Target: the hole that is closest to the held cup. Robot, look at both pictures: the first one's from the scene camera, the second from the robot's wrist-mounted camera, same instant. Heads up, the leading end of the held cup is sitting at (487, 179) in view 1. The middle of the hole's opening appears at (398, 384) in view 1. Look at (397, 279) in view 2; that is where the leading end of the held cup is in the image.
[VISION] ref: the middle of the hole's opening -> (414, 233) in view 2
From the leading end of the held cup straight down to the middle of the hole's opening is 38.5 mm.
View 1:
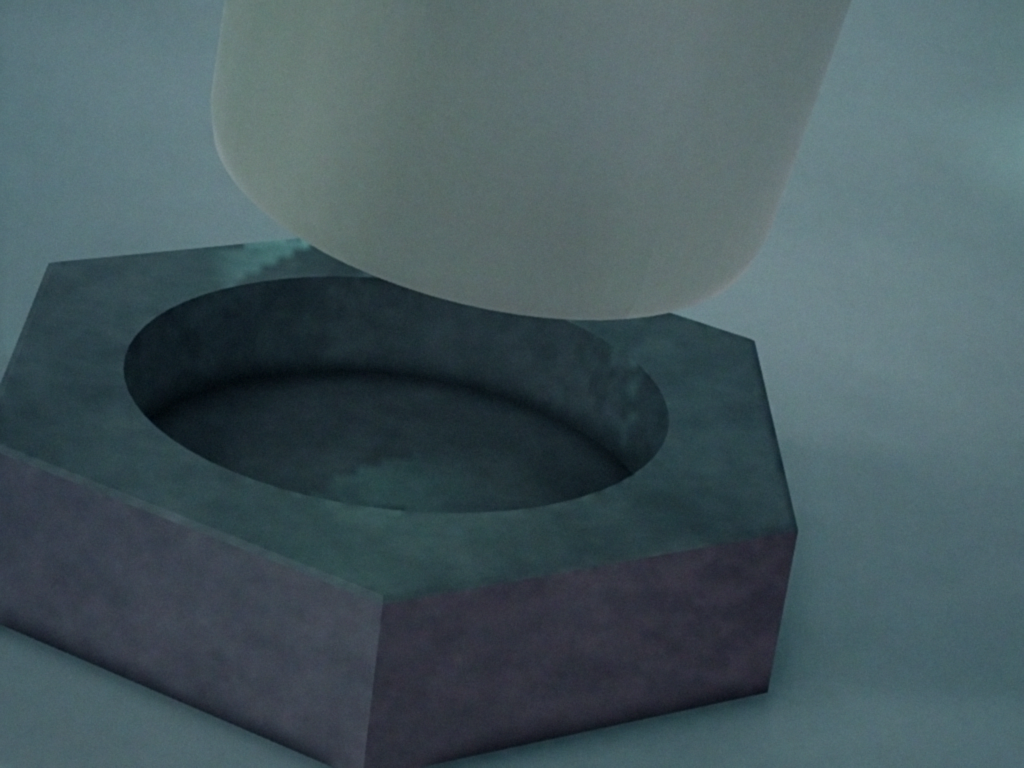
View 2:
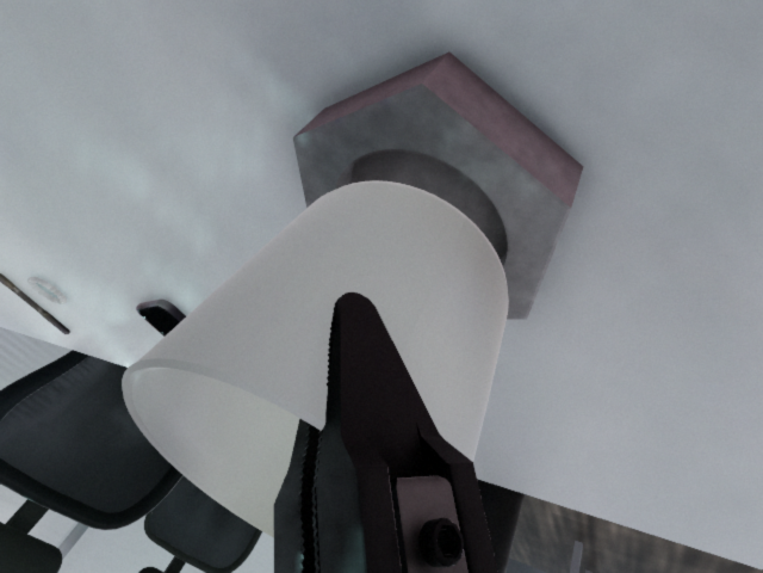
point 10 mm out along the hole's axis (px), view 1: (405, 321)
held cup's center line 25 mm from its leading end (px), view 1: (529, 10)
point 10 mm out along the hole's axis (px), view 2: (405, 248)
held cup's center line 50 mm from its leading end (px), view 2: (330, 393)
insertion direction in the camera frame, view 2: [0.43, -0.70, 0.57]
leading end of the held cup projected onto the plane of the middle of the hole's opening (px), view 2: (437, 212)
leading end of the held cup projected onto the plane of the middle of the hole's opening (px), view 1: (454, 436)

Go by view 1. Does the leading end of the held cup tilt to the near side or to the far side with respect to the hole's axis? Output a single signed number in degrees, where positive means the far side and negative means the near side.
6

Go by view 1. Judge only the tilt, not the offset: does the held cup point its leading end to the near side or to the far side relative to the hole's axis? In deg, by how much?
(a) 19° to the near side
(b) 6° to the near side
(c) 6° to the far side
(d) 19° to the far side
c

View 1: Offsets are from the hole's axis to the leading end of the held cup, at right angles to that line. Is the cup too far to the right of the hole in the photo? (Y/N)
Y

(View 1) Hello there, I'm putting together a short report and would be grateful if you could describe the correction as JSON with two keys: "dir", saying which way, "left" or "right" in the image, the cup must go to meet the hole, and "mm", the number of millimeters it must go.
{"dir": "left", "mm": 8.8}

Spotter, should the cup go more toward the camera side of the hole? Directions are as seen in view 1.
No

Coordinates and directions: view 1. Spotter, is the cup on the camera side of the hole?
Yes

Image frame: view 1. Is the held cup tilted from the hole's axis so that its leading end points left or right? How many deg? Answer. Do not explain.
left, 6°

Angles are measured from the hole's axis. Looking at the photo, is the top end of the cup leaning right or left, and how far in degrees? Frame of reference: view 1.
Right, 6°
